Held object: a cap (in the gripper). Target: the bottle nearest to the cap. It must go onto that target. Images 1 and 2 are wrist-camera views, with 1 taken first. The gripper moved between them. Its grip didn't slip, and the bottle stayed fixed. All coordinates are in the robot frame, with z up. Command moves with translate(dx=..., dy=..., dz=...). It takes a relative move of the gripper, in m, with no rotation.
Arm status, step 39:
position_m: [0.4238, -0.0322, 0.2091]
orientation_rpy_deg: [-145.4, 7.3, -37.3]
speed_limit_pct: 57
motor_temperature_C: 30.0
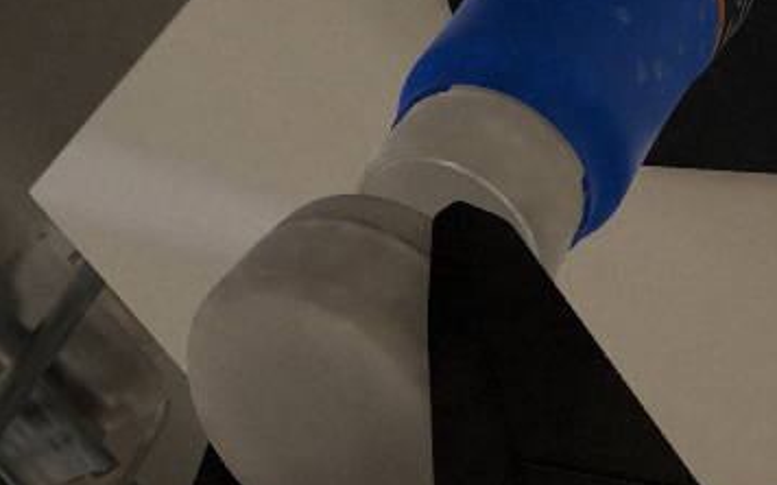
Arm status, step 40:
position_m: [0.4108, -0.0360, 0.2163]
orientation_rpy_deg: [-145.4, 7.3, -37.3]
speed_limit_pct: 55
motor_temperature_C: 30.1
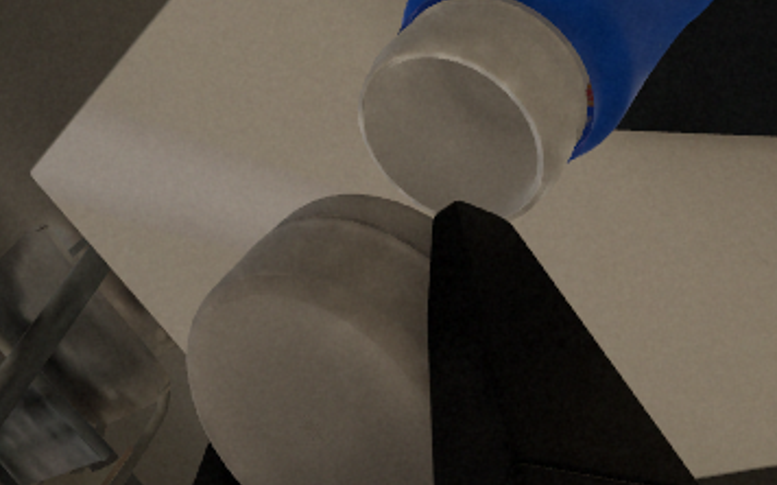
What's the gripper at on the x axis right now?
0.4108

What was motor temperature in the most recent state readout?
30.1 C
